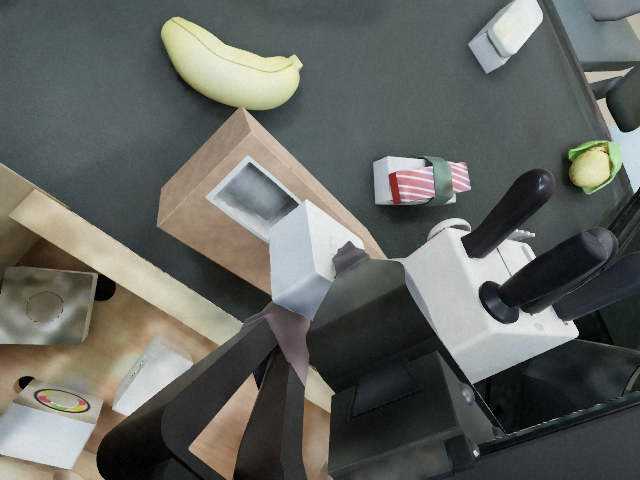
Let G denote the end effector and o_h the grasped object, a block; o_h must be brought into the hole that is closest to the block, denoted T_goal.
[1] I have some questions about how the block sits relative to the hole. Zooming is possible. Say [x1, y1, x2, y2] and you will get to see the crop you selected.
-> [190, 110, 450, 370]
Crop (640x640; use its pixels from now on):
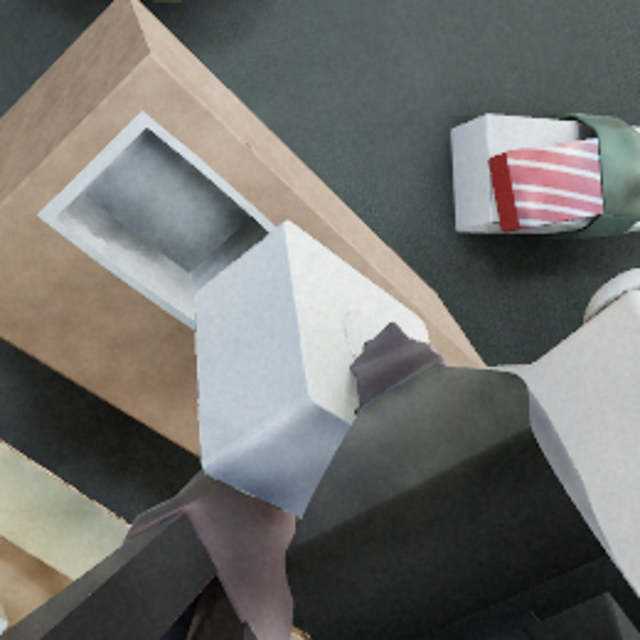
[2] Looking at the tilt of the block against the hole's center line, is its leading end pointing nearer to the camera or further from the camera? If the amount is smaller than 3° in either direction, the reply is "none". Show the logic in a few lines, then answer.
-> Leading end at (313, 305)
20 mm back along its center line: (328, 393)
If it were straight, that would be at (347, 374)
The difference has a component of 12.2 px further from the camera
At about 4.52 px/mm, that's 12.2 / 4.52 = 2.7 mm
Its back end leans asin(2.7 / 20) = 8° that way, so its leading end points nearer to the camera
Answer: nearer
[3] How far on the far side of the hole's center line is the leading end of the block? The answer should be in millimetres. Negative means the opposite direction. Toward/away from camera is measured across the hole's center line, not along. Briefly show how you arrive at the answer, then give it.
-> Leading end at (313, 305), hole at (179, 236)
Gap along the axis ≈ 28.3 mm
Pushed straight in, it lands at (275, 226)
Its miss has a component of 26.0 px further from the camera
Scale that way ≈ 4.31 px/mm
Offset = 26.0 / 4.31 = 6.0 mm
Answer: +6.0
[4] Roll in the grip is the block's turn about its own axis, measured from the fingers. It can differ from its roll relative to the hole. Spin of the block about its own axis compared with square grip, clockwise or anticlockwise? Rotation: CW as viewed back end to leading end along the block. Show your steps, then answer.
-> Across its leading end, its midline runs from (270, 336) to (358, 272)
Square in the fingers, that would run from (264, 331) to (364, 277)
So it's rolled about 9° anticlockwise
Answer: anticlockwise
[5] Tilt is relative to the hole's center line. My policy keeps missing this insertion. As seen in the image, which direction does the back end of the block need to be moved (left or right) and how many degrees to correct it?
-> Right, 11 degrees
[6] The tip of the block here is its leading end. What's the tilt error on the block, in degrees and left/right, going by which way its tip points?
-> 11° right
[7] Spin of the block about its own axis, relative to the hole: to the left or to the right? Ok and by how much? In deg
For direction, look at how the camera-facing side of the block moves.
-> left, 4°
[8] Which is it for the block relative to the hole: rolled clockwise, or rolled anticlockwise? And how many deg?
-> anticlockwise, 4°
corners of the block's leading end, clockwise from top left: (194, 288), (284, 216), (423, 320), (337, 377)
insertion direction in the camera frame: [-0.28, -0.57, 0.77]
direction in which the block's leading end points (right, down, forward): [-0.12, -0.73, 0.68]
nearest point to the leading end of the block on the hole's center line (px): (205, 318)
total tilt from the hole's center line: 14°
